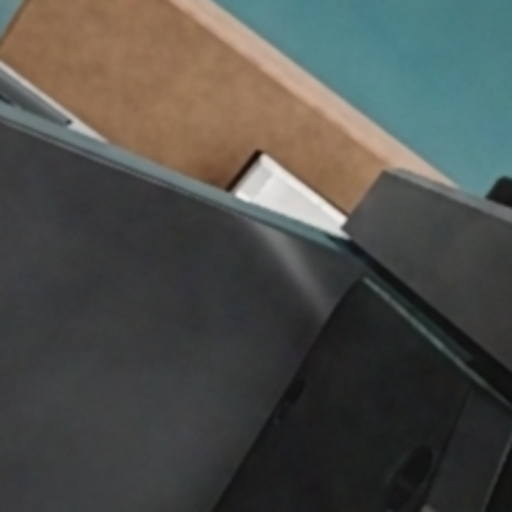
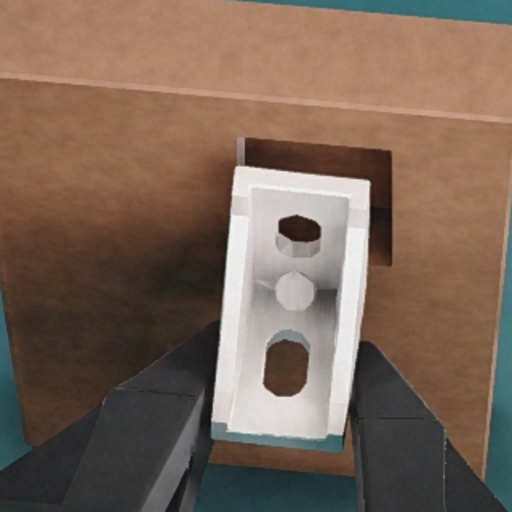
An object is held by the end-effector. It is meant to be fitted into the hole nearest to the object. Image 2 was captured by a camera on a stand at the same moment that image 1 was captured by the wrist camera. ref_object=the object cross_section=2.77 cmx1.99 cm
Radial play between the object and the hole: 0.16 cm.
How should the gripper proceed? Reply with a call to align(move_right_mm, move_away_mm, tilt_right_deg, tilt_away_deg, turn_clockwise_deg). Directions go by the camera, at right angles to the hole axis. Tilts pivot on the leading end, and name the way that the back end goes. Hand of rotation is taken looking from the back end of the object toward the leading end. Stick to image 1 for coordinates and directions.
align(0.1, 3.0, -1, 1, -2)
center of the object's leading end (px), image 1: (255, 268)
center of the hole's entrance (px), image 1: (255, 273)
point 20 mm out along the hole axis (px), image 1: (245, 325)
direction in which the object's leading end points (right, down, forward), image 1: [0.03, -0.40, 0.92]
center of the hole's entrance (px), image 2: (314, 203)
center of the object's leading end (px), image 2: (300, 227)
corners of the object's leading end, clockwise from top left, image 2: (231, 165), (374, 180), (365, 287), (229, 273)
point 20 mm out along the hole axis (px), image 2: (298, 323)
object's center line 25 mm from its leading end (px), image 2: (280, 379)
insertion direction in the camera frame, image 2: [0.10, -0.84, 0.54]
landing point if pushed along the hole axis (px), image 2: (304, 192)
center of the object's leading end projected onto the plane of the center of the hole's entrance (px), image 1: (258, 254)
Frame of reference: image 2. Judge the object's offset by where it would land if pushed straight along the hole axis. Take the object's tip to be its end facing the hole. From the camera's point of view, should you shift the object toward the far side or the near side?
The far side
